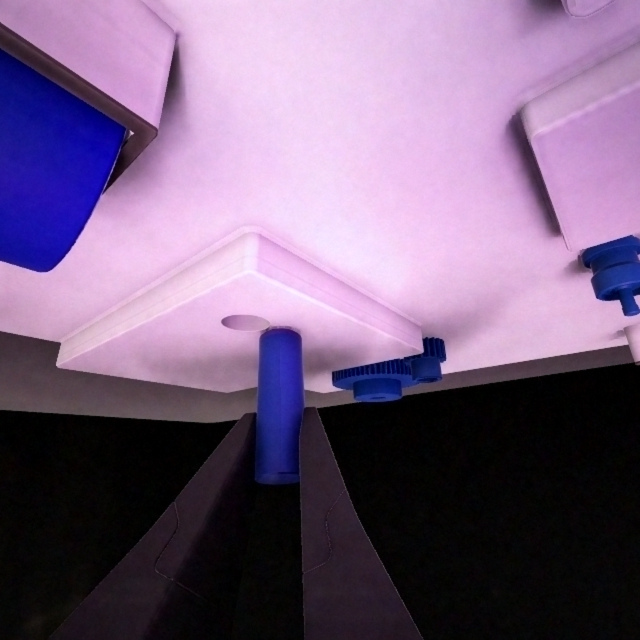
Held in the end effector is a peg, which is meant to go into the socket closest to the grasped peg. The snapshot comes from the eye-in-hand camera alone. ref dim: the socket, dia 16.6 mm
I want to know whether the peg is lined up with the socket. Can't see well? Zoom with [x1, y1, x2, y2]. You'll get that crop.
[140, 260, 420, 540]
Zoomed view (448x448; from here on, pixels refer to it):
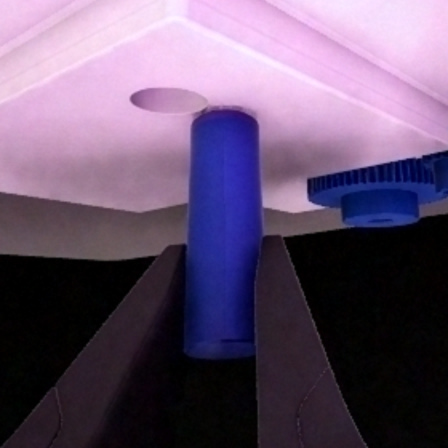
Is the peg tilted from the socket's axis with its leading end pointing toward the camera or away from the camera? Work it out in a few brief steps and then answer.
If it were straight, the peg would be seen about 72° from end-on
It's seen about 59° from end-on
Its rear end leans 72 - 59 = 13° toward the camera, so its leading end points away from the camera
Final answer: away
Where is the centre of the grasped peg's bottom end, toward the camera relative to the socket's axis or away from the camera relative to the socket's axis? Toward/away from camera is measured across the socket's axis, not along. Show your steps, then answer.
Leading end at [225, 126], socket at [169, 102]
Gap along the axis ≈ 2.9 mm
Pushed straight in, it lands at [225, 115]
Its miss has a component of 10.9 px away from the camera
Scale that way ≈ 1.48 px/mm
Offset = 10.9 / 1.48 = 7.4 mm
Final answer: away
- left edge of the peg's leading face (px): [190, 125]
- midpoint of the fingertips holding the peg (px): [234, 247]
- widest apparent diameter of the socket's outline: 77 px
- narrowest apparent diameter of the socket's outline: 26 px
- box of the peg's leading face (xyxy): [190, 107, 258, 143]
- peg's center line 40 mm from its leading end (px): [226, 300]
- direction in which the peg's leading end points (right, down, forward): [-0.07, -0.82, 0.56]
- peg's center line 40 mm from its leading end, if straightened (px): [221, 307]
